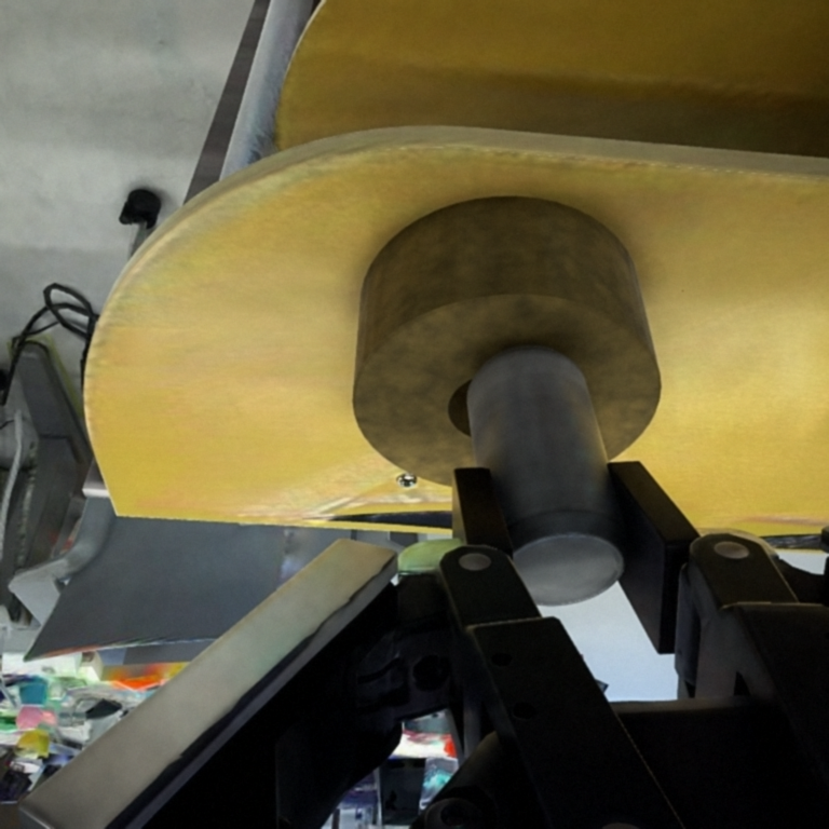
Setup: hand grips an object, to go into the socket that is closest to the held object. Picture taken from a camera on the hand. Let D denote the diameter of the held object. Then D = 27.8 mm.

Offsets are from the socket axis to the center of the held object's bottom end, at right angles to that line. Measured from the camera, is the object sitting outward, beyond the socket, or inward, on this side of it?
Inward
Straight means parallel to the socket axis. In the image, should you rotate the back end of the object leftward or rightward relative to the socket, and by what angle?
Leftward, 4°
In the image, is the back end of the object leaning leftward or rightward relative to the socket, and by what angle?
Rightward, 4°
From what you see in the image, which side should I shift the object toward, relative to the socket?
The left
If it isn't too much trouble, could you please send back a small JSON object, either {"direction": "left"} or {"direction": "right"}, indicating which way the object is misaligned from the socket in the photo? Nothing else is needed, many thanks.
{"direction": "right"}
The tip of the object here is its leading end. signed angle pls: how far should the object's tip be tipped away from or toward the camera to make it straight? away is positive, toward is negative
-7°
